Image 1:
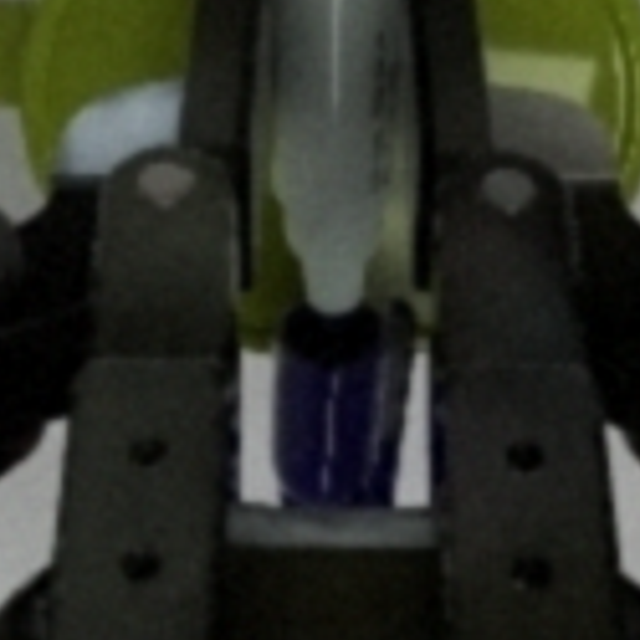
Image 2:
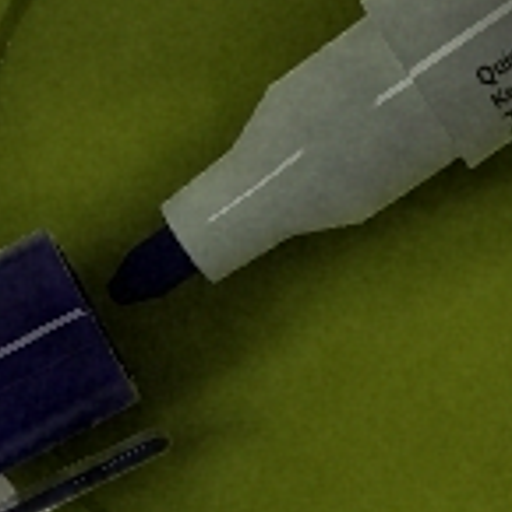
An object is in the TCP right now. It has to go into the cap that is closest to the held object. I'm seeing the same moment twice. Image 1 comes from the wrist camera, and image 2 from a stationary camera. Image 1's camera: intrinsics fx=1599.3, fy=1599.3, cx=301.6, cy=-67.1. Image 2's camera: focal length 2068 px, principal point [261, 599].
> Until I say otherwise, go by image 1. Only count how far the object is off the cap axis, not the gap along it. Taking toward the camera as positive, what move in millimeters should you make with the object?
-1.5 mm
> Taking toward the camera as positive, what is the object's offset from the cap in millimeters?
1.5 mm
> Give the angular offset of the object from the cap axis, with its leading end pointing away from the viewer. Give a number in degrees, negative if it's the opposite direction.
10
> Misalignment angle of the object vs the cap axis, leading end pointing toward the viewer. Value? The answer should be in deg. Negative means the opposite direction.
-10
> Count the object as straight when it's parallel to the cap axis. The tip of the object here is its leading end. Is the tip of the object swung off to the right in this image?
Yes.
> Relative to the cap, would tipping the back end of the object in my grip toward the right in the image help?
Yes
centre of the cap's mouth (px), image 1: [331, 330]
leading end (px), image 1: [333, 329]
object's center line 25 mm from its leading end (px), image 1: [334, 199]
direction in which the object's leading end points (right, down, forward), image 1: [0.01, 0.79, 0.61]
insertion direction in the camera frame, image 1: [-0.05, 0.89, 0.46]
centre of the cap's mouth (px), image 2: [94, 313]
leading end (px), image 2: [109, 298]
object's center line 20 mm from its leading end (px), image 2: [321, 150]
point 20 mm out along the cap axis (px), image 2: [318, 192]
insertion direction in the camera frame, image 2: [-0.88, 0.47, 0.03]
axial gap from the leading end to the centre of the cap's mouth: 1.7 mm
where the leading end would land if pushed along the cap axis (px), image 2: [90, 308]
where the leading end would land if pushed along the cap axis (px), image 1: [333, 338]
